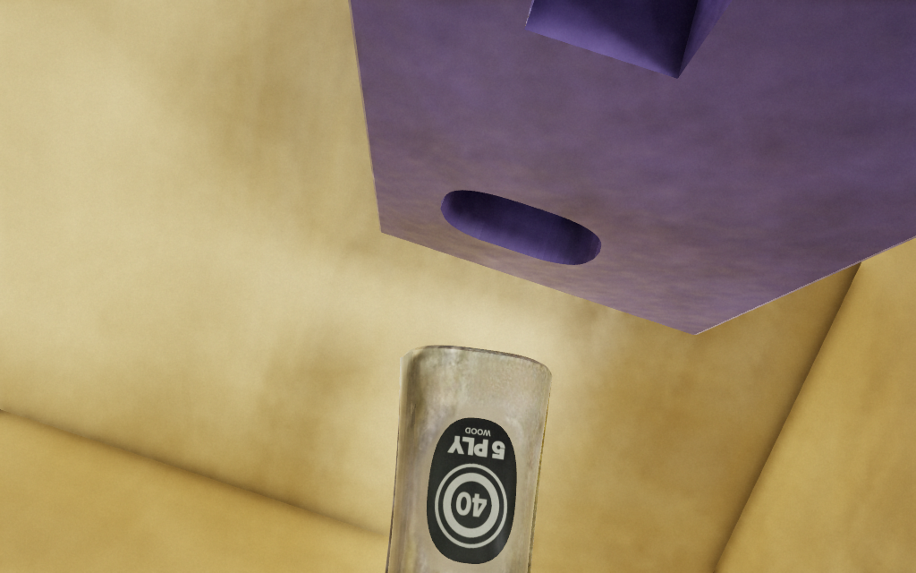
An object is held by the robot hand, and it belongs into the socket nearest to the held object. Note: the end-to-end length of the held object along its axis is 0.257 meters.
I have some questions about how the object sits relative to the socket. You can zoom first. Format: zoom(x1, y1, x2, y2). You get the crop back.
zoom(350, 80, 840, 570)
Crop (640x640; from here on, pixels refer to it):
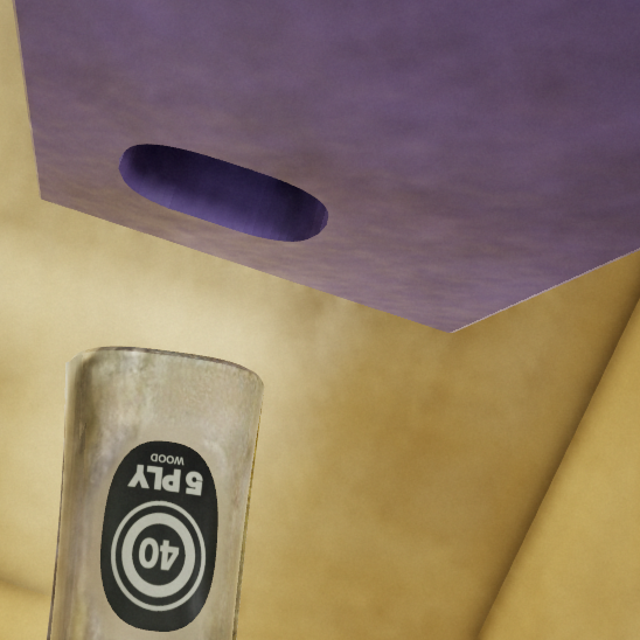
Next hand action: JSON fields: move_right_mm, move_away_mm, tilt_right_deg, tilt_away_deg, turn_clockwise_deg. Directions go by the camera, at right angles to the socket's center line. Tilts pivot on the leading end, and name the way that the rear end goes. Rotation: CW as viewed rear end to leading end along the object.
{"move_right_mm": 0.0, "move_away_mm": -4.8, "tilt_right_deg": -10, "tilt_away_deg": 15, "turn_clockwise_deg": 0}
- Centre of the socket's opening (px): [220, 196]
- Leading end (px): [164, 376]
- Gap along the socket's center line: 32.3 mm
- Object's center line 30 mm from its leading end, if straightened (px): [108, 553]
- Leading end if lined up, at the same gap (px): [165, 371]
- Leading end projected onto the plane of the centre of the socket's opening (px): [218, 205]
